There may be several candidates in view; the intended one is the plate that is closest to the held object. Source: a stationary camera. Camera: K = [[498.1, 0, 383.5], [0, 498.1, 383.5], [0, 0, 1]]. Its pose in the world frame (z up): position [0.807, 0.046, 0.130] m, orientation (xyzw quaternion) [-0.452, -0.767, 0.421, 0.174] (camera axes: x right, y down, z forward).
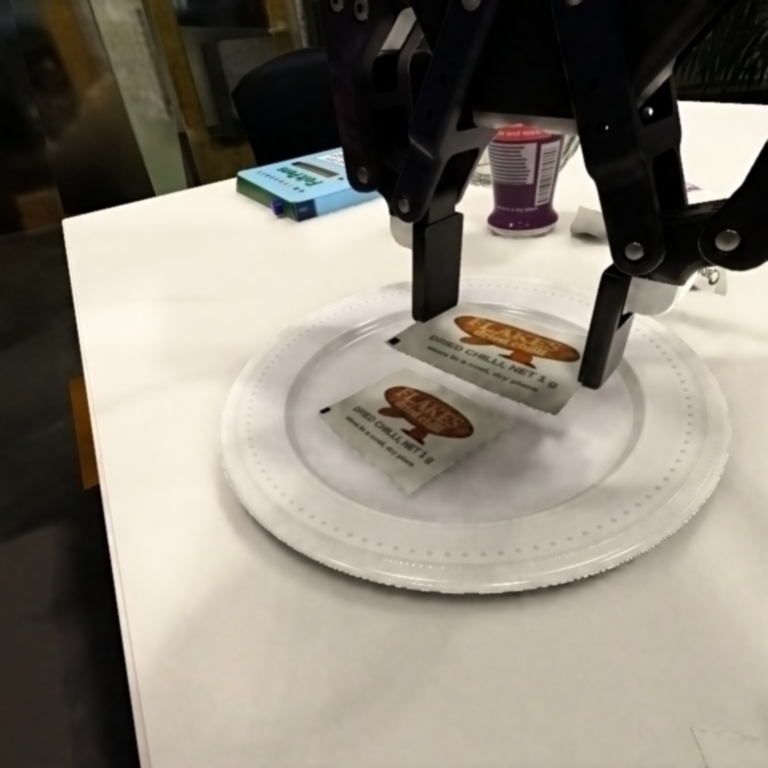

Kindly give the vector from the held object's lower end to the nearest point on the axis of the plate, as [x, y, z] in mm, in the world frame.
[-10.0, -22.5, 0.0]
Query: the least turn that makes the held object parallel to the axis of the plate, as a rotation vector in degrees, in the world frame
[4, 3, 0]
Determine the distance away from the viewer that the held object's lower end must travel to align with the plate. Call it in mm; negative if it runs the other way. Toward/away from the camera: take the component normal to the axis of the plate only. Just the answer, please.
18.4
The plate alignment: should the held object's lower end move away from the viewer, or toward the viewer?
Away
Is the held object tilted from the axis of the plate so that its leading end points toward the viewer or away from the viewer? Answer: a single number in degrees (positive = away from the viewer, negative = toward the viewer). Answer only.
-2
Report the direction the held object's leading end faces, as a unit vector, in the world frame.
[0.06, -0.06, -1.00]
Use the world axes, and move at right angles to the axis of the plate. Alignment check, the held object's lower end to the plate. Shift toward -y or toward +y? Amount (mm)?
-y, 22.5 mm
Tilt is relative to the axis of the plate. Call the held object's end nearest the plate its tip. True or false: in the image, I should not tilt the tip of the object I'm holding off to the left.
True
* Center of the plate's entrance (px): (454, 372)
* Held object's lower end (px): (498, 350)
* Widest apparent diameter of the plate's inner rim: 469 px
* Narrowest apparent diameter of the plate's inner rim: 286 px
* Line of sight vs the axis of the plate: 55 degrees
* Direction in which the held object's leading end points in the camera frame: [0.03, 0.82, 0.57]
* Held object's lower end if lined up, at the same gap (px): (452, 324)
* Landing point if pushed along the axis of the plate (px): (497, 400)
